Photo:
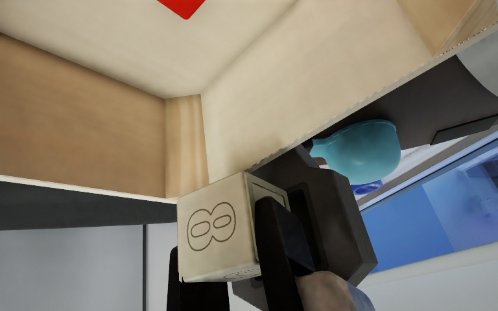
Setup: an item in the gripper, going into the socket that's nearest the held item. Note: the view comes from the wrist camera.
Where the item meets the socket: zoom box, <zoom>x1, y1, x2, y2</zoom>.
<zoom>180, 61, 430, 311</zoom>
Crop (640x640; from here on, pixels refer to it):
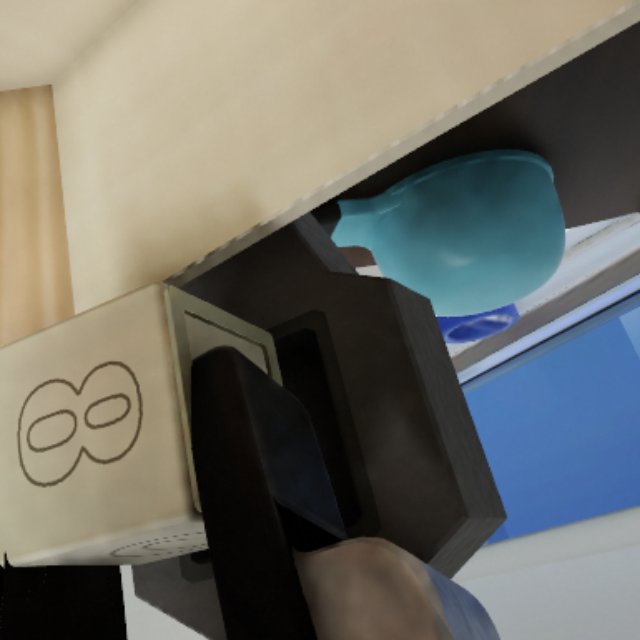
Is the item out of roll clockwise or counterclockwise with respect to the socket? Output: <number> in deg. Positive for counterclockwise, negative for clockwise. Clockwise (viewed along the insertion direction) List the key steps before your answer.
Across its leading end, its midline runs from (190, 359) to (221, 546)
Matched to the socket, that would run from (189, 360) to (221, 546)
So it's rolled about 0°
Answer: 0
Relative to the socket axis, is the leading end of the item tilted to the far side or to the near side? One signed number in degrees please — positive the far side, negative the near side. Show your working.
Leading end at (204, 447)
20 mm back along its center line: (126, 430)
If it were straight, that would be at (111, 437)
The difference has a component of 13.4 px to the near side
At about 5.34 px/mm, that's 13.4 / 5.34 = 2.5 mm
Its back end leans asin(2.5 / 20) = 7° that way, so its leading end points to the far side
Answer: 7
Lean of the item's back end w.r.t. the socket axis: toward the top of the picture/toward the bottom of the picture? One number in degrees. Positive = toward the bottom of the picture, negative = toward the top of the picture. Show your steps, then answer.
Leading end at (204, 447)
20 mm back along its center line: (126, 430)
If it were straight, that would be at (111, 437)
The difference has a component of 9.0 px toward the top of the picture
At about 7.8 px/mm, that's 9.0 / 7.8 = 1.2 mm
Its back end leans asin(1.2 / 20) = 3° that way, so its leading end points toward the bottom of the picture
Answer: -3
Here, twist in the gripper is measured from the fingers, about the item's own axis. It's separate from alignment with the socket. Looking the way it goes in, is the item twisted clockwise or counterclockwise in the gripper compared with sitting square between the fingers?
It's twisted clockwise in the gripper.
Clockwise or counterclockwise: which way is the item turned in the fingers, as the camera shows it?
clockwise
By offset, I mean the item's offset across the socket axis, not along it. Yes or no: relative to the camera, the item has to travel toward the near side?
No
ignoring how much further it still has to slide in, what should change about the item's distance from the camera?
make it farther
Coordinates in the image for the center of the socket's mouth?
(252, 447)
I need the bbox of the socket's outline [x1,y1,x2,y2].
[163, 324, 366, 566]
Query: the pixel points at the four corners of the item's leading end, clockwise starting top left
(115, 387), (273, 329), (318, 524), (135, 566)
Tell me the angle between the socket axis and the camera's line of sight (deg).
35
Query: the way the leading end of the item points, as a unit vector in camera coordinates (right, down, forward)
[0.54, 0.33, 0.77]
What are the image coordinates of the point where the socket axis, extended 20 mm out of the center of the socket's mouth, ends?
(175, 438)
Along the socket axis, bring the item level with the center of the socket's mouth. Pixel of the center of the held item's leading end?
(261, 453)
